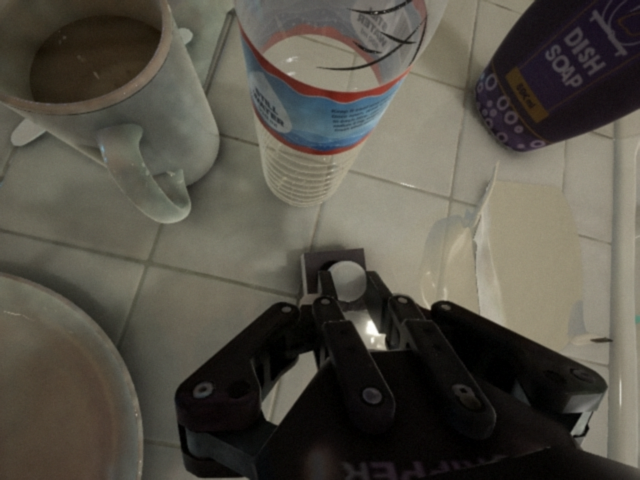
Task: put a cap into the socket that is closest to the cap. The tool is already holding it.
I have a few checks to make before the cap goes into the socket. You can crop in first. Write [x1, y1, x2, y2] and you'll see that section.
[280, 250, 390, 360]
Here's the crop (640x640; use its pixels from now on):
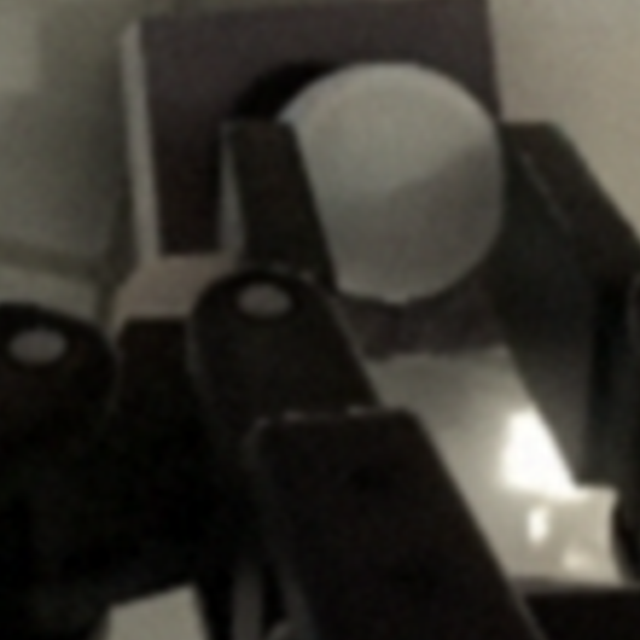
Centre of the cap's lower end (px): [372, 179]
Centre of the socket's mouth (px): [325, 173]
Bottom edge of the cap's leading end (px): [374, 294]
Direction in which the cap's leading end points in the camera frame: [-0.11, 0.14, 0.98]
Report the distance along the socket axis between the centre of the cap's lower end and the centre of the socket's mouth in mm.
Hard to tell when looking along the axis: about 0 to 10 mm. A side view would settle it.
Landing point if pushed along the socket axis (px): [367, 179]
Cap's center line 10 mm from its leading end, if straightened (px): [394, 179]
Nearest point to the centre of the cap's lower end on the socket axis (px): [330, 173]
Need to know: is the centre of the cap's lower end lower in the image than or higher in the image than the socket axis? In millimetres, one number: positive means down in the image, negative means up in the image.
0.7
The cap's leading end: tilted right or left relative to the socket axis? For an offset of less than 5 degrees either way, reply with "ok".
ok
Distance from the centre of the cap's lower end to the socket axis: 5.0 mm
